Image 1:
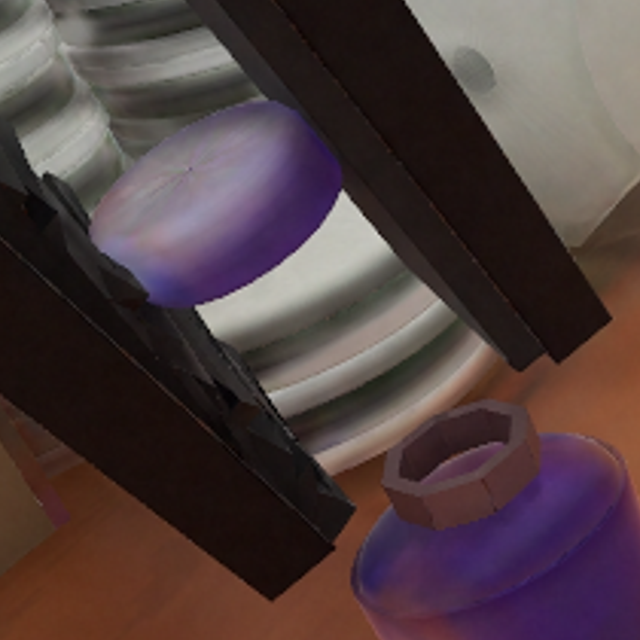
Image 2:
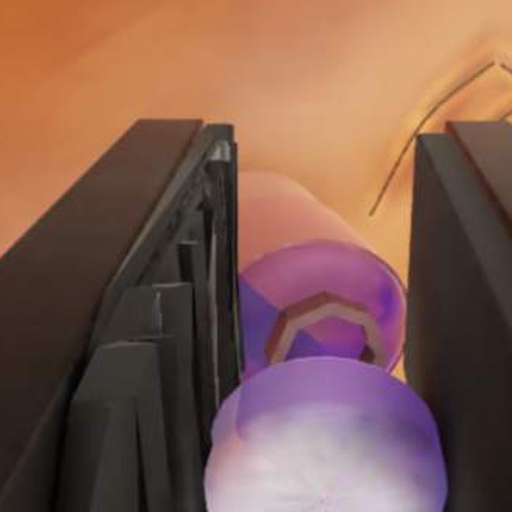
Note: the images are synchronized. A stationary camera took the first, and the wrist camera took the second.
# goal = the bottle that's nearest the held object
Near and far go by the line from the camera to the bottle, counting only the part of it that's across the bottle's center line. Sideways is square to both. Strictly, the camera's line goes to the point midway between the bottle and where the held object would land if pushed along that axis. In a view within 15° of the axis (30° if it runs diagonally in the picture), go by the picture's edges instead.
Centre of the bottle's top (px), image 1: [455, 445]
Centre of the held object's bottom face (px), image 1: [247, 233]
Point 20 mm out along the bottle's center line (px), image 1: [363, 253]
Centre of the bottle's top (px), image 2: [330, 359]
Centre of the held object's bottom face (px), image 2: [324, 436]
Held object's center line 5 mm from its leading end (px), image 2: [325, 479]
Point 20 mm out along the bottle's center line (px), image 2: [386, 455]
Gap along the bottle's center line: 23.8 mm
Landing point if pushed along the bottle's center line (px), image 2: [271, 324]
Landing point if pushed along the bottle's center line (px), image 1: [368, 461]
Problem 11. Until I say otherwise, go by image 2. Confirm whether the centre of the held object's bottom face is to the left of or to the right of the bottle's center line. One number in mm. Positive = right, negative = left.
-3.8
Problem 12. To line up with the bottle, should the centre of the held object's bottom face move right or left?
Right
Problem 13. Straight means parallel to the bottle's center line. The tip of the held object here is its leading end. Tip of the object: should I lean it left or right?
Left.
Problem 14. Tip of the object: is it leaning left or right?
Right.
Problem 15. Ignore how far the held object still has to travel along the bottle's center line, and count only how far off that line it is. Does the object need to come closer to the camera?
No.
